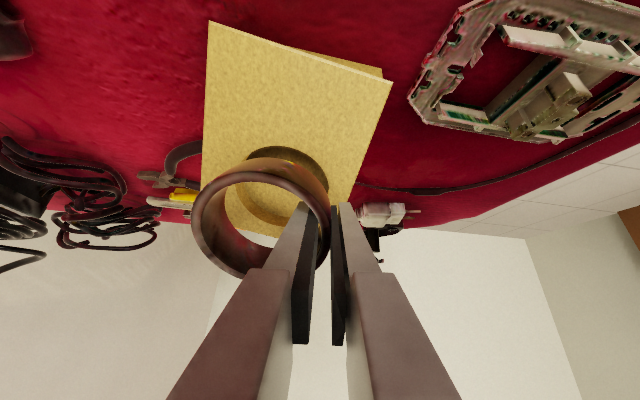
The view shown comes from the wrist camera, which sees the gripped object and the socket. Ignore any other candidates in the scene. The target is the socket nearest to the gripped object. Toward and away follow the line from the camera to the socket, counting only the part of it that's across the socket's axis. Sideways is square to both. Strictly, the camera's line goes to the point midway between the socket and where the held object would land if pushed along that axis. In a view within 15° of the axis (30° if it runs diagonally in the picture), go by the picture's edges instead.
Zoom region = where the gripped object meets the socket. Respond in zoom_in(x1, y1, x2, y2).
zoom_in(150, 70, 360, 280)
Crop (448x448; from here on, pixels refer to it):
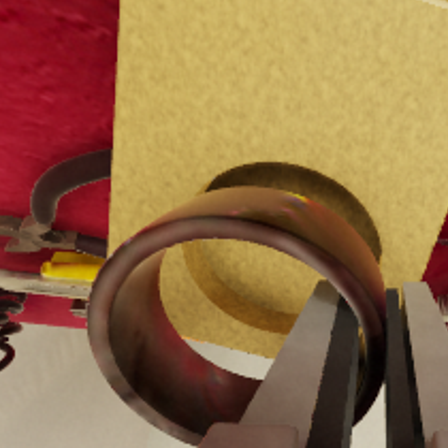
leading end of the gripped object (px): (263, 299)
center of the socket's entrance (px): (281, 255)
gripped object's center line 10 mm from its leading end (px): (249, 327)
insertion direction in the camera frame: [0.04, -0.44, 0.90]
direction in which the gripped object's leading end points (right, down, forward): [0.03, -0.40, 0.92]
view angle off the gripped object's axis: 29 degrees
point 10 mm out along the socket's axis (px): (272, 274)
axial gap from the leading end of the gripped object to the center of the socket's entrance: 25.0 mm
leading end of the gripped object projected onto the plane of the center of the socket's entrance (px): (288, 246)
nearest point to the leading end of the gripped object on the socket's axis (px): (255, 309)
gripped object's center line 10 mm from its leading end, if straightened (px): (248, 329)

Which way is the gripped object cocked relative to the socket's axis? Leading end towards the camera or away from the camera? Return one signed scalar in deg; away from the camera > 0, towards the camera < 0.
+3

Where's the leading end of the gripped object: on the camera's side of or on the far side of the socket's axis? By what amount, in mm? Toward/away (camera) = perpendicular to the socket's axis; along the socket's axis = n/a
2.7 mm to the camera's side

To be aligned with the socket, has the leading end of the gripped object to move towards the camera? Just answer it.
no
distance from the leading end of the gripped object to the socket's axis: 2.7 mm
